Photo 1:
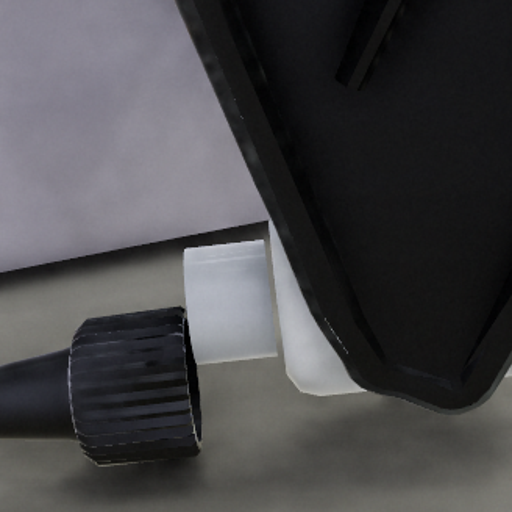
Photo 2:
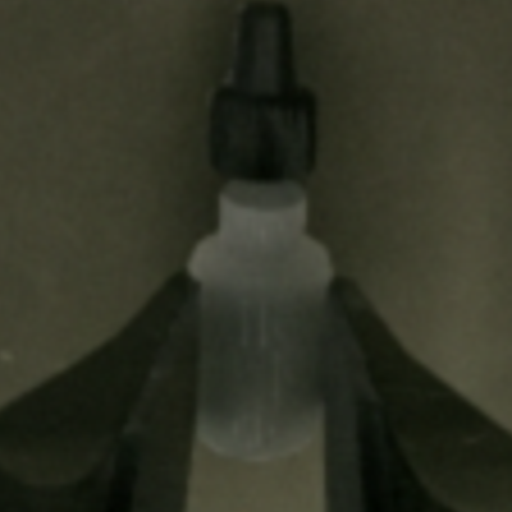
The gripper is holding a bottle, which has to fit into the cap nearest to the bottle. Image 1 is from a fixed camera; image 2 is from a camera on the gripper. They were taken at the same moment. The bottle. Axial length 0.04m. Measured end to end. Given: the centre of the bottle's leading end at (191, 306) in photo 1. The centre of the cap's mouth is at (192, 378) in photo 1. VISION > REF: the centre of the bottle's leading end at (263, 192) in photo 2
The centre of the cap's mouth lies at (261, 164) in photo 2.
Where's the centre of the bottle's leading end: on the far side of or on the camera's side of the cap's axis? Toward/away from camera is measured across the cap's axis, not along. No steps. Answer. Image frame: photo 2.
Camera's side
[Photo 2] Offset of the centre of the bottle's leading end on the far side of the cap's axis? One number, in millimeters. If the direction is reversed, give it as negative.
-8
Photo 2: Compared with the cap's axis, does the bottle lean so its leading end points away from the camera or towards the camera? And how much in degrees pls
Towards, 1°
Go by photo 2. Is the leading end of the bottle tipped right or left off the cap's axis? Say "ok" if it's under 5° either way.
ok
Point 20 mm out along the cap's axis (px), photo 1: (382, 355)
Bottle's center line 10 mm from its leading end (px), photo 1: (288, 295)
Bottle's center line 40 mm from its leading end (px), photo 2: (254, 423)
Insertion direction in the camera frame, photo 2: [0.02, -0.90, -0.43]
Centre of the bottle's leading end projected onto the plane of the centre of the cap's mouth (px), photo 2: (264, 185)
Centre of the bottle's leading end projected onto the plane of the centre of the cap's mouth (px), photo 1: (181, 307)
